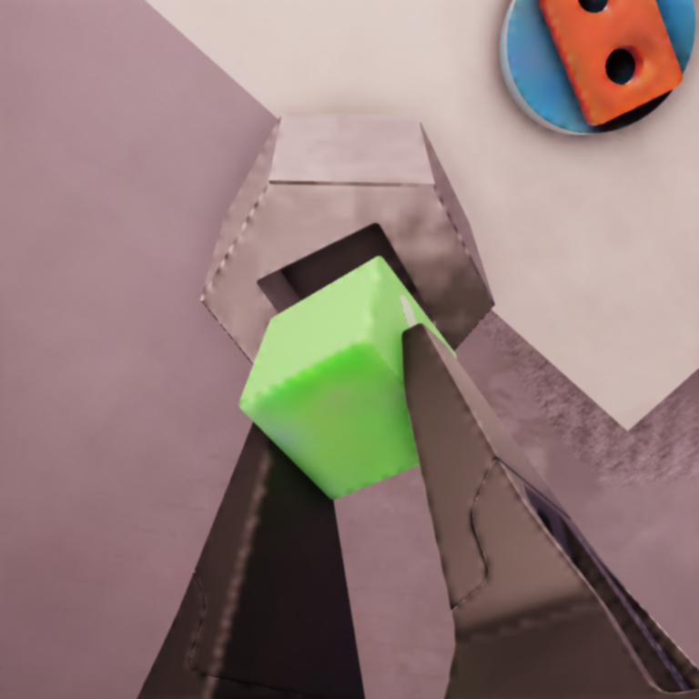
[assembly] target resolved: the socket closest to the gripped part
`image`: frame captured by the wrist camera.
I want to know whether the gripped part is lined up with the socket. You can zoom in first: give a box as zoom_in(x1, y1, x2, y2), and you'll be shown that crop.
zoom_in(180, 130, 570, 520)
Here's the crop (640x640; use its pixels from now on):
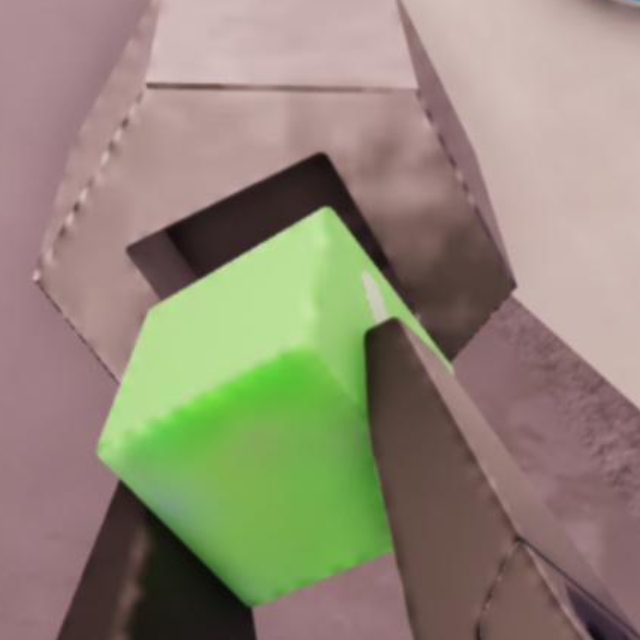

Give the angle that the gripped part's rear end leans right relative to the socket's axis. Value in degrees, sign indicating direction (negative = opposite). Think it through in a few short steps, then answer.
Leading end at (301,338)
20 mm back along its center line: (282,445)
If it were straight, that would be at (305,449)
The difference has a component of 23.5 px left
At about 9.32 px/mm, that's 23.5 / 9.32 = 2.5 mm
Its rear end leans asin(2.5 / 20) = 7° that way, so its leading end points right
Final answer: -7

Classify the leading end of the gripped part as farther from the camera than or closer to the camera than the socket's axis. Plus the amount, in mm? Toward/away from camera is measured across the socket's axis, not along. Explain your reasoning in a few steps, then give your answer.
Leading end at (301,338), socket at (276,285)
Gap along the axis ≈ 16.6 mm
Pushed straight in, it lands at (298,264)
Its miss has a component of 20.0 px closer to the camera
Scale that way ≈ 6.27 px/mm
Offset = 20.0 / 6.27 = 3.2 mm
Final answer: 3.2 mm closer

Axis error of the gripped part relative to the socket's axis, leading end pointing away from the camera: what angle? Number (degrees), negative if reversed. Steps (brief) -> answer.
If it were straight, the gripped part would be seen about 36° from end-on
It's seen about 35° from end-on
Its rear end leans 36 - 35 = 1° closer to the camera, so its leading end points farther from the camera
Final answer: 1

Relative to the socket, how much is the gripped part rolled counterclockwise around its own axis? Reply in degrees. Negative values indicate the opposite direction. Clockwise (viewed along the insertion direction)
8

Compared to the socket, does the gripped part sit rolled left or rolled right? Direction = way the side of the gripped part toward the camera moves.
Left
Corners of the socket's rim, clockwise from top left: (122,248), (324,149), (422,320), (234,400)
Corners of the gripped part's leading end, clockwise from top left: (146,308), (329,201), (456,369), (277,455)
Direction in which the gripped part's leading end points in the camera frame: [0.12, -0.58, 0.80]
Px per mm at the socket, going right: 7.4
